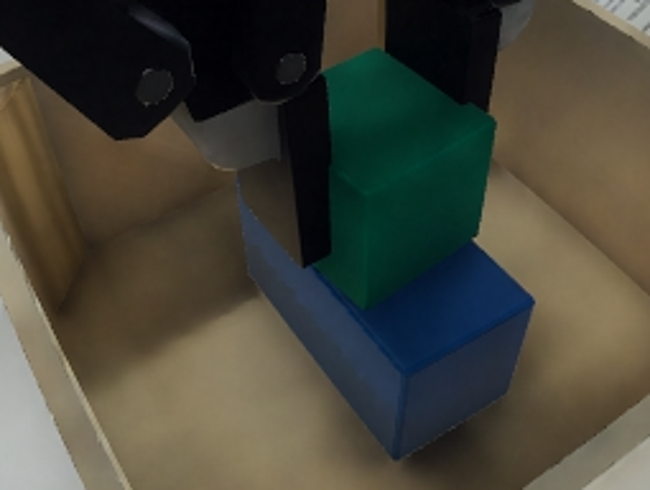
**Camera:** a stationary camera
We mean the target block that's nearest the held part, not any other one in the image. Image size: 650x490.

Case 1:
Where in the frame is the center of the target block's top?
(374, 231)
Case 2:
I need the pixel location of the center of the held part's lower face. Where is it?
(370, 226)
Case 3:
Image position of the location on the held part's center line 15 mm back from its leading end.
(371, 166)
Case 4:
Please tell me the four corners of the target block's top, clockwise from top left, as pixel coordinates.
(231, 175), (350, 123), (539, 299), (405, 379)
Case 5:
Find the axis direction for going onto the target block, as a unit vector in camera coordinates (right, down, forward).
[0.06, 0.63, 0.78]
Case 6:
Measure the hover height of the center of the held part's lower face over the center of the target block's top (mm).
0.7
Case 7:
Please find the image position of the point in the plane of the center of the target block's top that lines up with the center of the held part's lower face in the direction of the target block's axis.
(370, 229)
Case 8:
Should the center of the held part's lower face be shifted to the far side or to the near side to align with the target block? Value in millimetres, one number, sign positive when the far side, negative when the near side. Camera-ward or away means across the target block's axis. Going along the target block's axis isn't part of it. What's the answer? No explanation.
-0.6
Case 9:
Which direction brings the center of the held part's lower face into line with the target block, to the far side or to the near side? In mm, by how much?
0.6 mm to the near side
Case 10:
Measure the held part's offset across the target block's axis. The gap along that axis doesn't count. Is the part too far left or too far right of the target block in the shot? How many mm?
Left, 0.8 mm
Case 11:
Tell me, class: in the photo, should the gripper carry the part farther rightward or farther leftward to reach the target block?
It should carry it farther rightward.
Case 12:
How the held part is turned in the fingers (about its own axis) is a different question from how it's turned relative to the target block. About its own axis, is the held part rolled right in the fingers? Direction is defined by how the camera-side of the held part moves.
Yes
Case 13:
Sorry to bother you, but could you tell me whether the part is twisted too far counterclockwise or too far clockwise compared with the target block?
Counterclockwise
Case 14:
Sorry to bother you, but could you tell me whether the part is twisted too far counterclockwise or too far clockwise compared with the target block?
Counterclockwise
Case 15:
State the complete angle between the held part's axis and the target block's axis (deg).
1
